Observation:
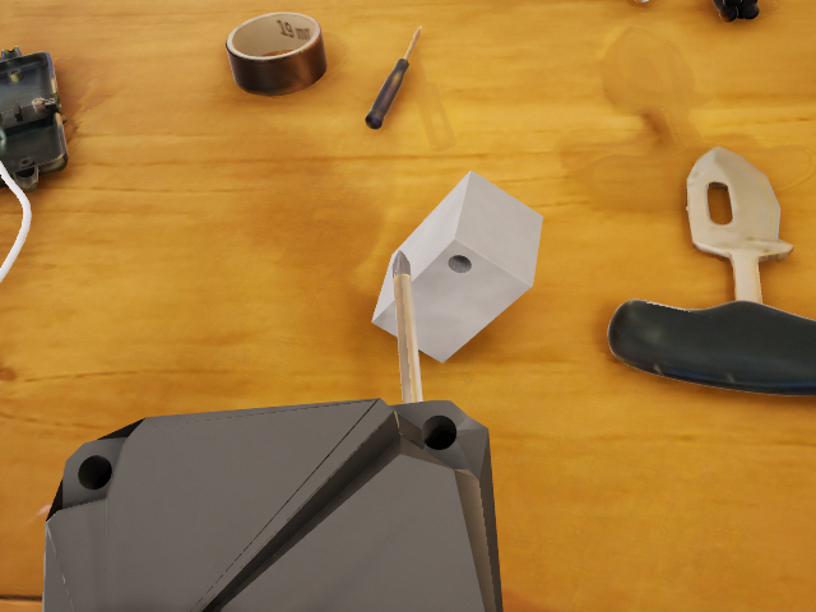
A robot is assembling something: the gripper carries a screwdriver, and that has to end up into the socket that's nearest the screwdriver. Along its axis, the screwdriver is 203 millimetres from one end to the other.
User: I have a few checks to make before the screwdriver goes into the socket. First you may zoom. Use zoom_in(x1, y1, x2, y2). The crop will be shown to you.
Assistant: zoom_in(300, 110, 530, 340)
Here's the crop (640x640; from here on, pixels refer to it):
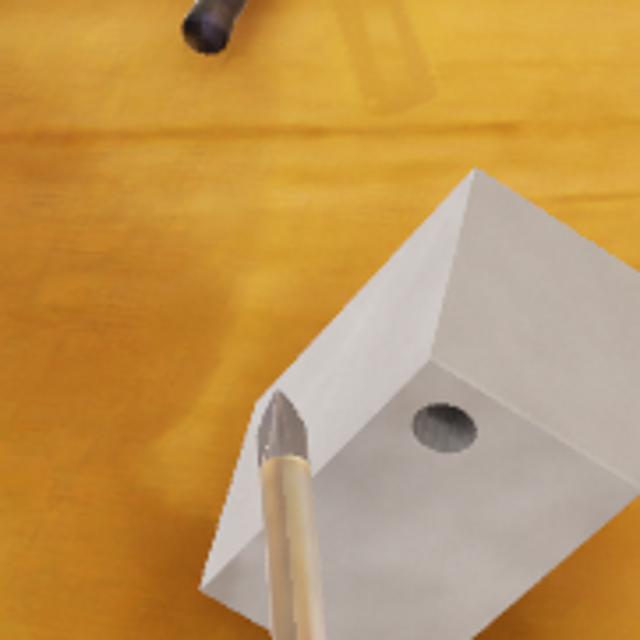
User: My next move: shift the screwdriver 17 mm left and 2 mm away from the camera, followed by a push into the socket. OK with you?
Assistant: Not yet. That move goes the wrong way. Tilt the screwdriver's back end 16 deg left and 5 deg towards the camera, pivoting on its leading end. Move the screwdriver 17 mm right and 2 mm away from the camera. Then guide it straight in.
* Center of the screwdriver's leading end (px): (277, 391)
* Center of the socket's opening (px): (444, 428)
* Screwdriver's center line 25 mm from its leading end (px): (295, 599)
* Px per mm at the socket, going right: 10.1
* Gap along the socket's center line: 3 mm
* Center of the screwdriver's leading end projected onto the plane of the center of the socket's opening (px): (284, 368)
